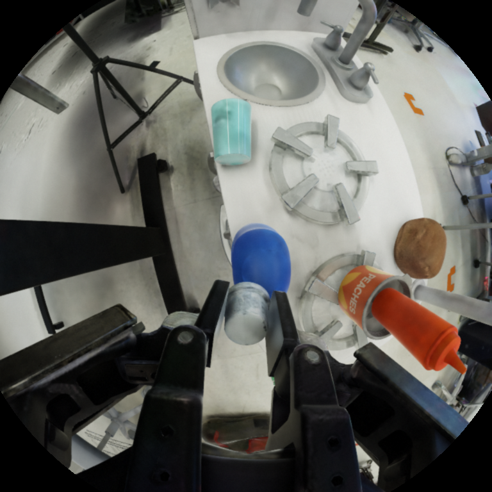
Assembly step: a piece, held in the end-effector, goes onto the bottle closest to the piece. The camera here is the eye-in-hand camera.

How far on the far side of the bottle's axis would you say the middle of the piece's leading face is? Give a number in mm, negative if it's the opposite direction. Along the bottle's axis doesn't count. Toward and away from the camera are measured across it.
7.4
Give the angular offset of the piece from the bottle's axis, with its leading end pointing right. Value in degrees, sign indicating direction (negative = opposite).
4
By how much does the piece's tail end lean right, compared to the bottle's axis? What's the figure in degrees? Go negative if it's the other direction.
-4
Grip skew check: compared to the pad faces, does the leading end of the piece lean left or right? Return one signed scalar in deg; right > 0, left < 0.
-1
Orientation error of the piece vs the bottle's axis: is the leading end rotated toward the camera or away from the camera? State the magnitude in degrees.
toward, 10°
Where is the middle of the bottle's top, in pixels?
(264, 280)
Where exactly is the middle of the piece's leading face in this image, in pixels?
(246, 302)
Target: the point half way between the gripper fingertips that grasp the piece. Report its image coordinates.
(248, 302)
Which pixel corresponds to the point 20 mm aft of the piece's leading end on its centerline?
(246, 324)
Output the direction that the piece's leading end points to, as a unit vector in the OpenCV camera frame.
[0.02, -0.23, 0.97]
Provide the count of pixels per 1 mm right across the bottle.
1.7
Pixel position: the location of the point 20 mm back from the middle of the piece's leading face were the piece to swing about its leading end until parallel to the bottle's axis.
(247, 317)
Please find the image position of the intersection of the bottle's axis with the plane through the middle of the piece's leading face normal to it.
(266, 284)
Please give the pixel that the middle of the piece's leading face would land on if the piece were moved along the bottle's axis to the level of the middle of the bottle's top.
(246, 297)
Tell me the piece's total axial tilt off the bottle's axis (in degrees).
11°
